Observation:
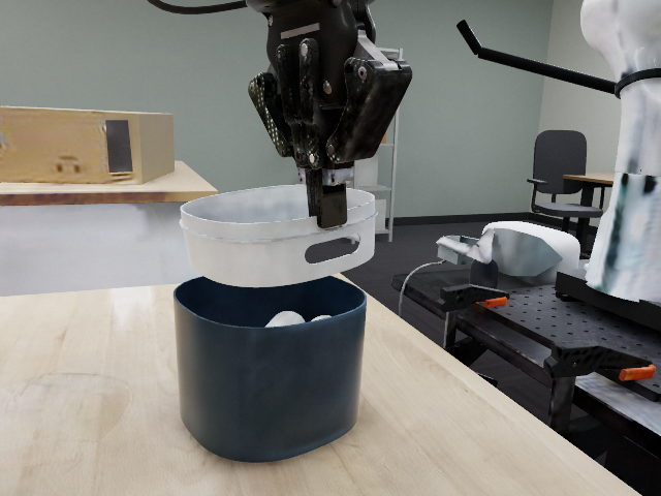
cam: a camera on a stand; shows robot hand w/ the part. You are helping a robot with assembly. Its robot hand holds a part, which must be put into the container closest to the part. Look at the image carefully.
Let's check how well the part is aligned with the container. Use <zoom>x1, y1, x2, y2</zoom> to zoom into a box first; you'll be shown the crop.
<zoom>160, 120, 530, 490</zoom>
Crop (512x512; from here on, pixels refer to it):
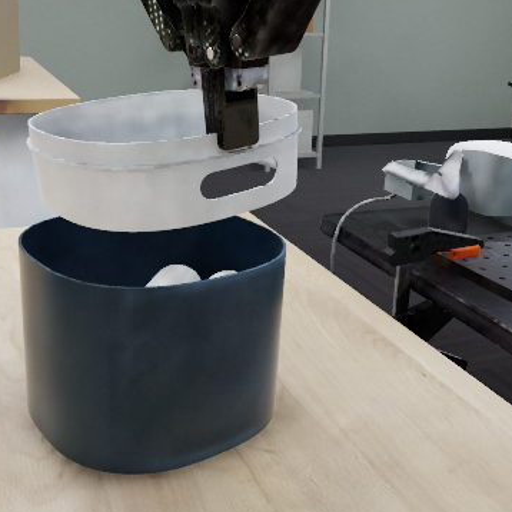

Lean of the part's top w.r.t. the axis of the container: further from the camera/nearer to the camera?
Nearer

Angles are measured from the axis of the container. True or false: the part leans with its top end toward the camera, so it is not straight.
True

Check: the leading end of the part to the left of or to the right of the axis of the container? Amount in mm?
Right, 8.1 mm

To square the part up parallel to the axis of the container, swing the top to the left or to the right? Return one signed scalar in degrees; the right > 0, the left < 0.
+4.9

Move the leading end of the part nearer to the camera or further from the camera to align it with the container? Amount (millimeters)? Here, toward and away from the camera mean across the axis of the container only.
Hard to tell from this view: probably between 6.0 mm nearer and 5.0 mm further. I'd look again from closer, or from another side.

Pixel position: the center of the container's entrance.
(153, 239)

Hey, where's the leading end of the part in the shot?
(168, 187)

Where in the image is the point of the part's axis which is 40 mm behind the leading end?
(162, 113)

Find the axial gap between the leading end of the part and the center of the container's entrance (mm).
28.0 mm

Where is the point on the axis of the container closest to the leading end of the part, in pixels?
(153, 189)

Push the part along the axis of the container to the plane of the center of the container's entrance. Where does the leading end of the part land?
(168, 237)
